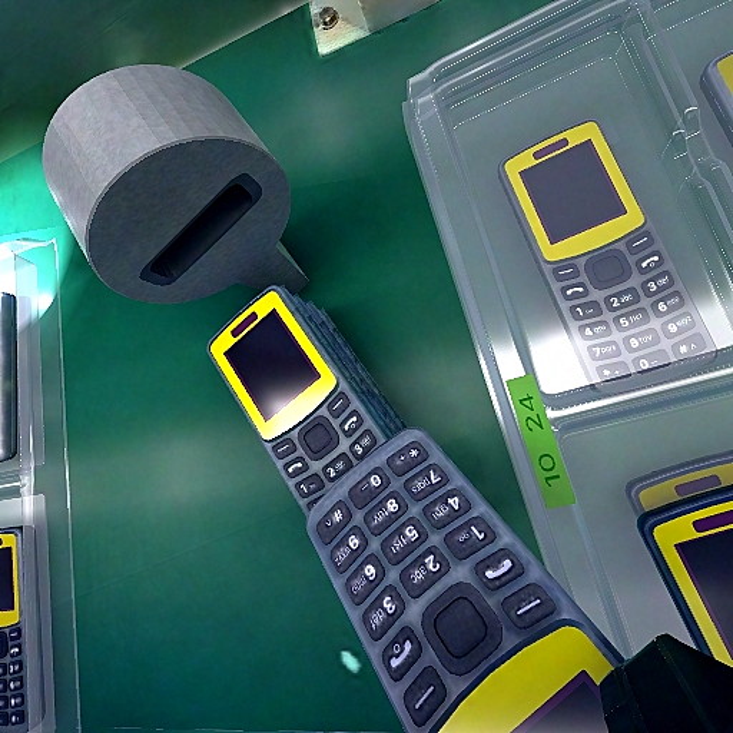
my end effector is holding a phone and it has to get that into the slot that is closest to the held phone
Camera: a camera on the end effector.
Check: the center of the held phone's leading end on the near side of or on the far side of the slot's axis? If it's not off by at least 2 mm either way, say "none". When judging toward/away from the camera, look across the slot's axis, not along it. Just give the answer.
none
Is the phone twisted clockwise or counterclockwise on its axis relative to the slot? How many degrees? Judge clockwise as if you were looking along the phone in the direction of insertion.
9° clockwise
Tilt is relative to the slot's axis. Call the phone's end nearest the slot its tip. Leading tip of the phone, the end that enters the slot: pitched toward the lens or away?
Away
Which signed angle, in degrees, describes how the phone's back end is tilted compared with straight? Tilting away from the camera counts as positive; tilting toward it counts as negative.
-25°
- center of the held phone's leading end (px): x=360, y=468
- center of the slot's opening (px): x=202, y=233
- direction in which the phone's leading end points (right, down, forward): [-0.50, -0.57, 0.65]
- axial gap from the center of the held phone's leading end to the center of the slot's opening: 109.9 mm
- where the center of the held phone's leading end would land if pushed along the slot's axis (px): x=203, y=233
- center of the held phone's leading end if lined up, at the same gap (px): x=359, y=469
